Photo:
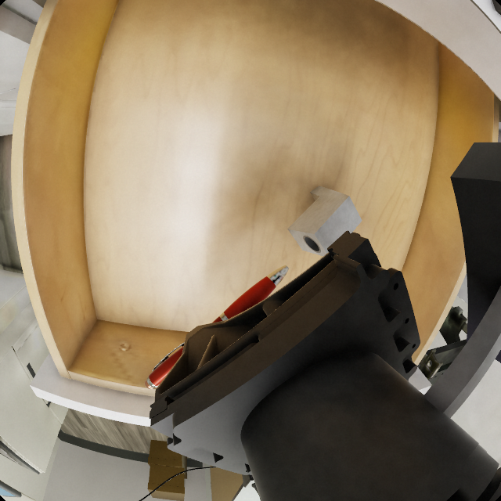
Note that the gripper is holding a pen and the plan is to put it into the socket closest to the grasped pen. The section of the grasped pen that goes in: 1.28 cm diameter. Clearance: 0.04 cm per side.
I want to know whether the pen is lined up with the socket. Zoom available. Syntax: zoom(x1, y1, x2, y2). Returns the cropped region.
zoom(230, 210, 340, 320)
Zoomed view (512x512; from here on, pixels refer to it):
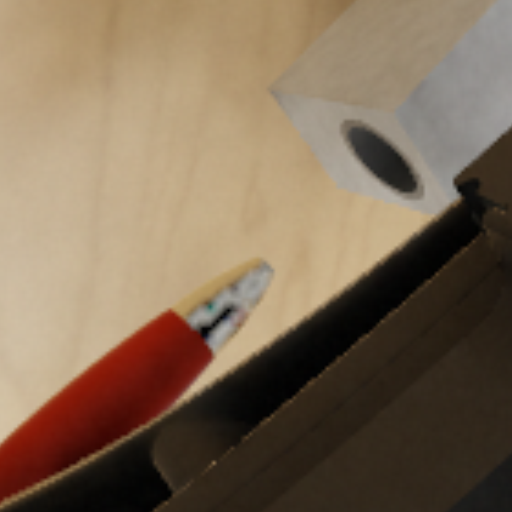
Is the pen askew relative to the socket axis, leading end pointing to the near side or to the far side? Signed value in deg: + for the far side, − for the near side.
-1.4
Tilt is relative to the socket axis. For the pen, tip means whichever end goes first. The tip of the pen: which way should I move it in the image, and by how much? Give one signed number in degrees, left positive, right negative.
3.6°
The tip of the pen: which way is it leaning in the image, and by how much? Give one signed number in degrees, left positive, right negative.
-3.6°
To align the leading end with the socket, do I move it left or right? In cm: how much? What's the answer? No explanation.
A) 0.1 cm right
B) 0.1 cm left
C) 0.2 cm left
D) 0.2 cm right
D
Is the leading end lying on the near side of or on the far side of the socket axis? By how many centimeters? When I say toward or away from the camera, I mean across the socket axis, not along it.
far side, 0.3 cm
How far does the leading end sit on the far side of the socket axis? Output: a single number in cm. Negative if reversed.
0.3
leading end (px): [267, 265]
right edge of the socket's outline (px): [414, 191]
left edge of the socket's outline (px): [349, 129]
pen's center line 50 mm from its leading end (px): [11, 489]
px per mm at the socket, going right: 6.6
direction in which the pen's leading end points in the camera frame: [0.75, -0.65, 0.14]
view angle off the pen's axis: 78.2 deg
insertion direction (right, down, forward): [0.71, -0.69, 0.17]
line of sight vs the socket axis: 68.9 deg
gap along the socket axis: 2.3 cm
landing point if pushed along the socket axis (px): [368, 159]
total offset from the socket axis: 0.4 cm
